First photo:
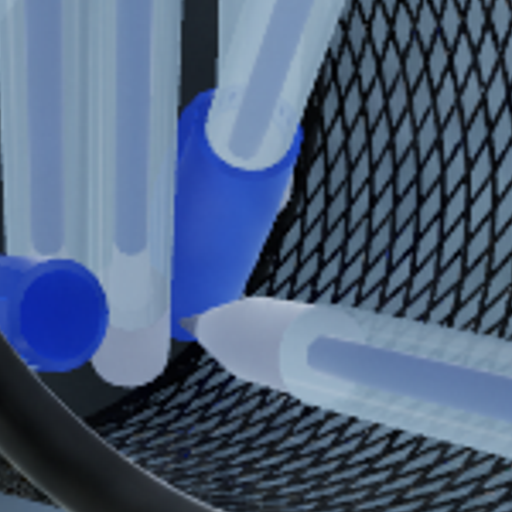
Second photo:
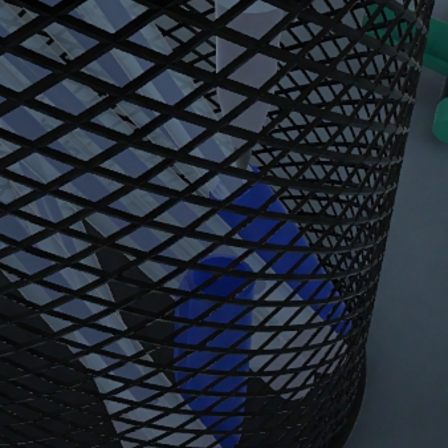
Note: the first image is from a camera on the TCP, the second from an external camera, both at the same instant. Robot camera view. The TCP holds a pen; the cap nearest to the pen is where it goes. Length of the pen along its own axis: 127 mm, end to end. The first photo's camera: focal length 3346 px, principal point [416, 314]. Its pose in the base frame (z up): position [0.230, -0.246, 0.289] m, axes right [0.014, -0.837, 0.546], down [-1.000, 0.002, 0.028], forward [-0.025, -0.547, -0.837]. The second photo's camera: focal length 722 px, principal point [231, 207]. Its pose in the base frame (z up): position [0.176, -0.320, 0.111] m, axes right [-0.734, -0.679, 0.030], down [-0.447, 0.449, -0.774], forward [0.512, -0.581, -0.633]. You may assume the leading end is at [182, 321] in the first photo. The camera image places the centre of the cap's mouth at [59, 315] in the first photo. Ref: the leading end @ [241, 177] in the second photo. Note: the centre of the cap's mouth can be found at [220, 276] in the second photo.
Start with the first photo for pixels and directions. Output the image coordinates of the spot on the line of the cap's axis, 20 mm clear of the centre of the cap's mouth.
[177, 322]
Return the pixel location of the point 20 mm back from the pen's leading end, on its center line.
[294, 348]
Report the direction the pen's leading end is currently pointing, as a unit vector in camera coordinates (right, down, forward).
[-0.48, -0.10, 0.87]
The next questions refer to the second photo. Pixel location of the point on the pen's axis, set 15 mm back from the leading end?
[246, 77]
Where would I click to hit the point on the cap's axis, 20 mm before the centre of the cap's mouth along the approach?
[223, 154]
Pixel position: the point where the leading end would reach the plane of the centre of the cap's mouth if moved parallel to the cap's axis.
[237, 265]
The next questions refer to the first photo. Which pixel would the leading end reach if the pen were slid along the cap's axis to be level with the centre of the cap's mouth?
[94, 316]
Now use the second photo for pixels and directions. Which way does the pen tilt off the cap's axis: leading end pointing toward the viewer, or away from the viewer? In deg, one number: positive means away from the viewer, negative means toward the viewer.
6
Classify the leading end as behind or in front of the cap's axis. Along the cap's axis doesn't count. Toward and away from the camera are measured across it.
behind
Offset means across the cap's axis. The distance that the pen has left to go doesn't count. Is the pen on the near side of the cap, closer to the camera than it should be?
No
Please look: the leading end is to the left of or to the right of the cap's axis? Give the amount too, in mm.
2.2 mm right
